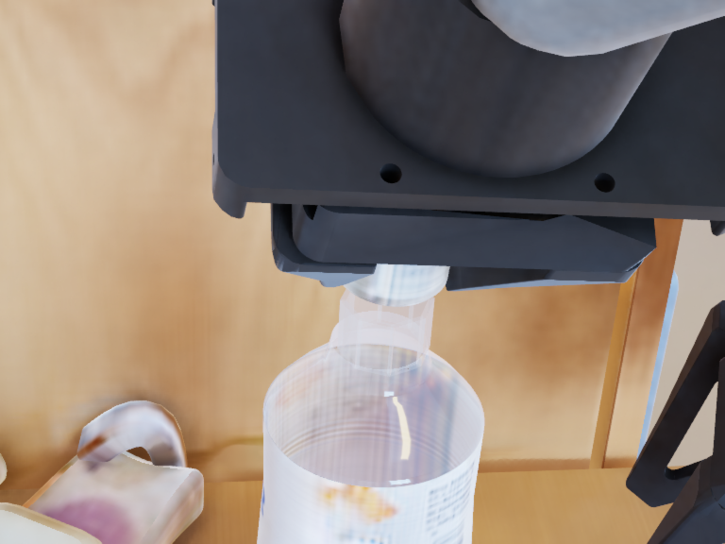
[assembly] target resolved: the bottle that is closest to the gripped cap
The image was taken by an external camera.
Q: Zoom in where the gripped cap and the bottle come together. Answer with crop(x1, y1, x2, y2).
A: crop(300, 170, 490, 360)
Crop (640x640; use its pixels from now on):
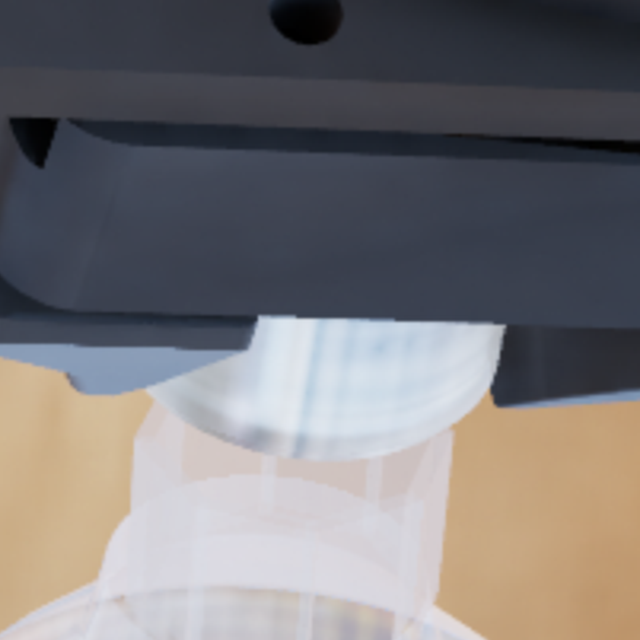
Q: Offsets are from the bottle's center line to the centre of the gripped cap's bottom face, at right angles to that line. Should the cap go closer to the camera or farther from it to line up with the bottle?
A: Farther
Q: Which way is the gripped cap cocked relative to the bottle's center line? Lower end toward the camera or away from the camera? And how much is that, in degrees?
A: 4° away
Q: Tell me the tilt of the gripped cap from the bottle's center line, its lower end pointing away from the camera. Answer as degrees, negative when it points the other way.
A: +4
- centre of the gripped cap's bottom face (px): (298, 347)
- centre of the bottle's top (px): (294, 435)
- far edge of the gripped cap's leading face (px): (307, 237)
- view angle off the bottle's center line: 54°
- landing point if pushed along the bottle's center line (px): (290, 442)
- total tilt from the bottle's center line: 6°
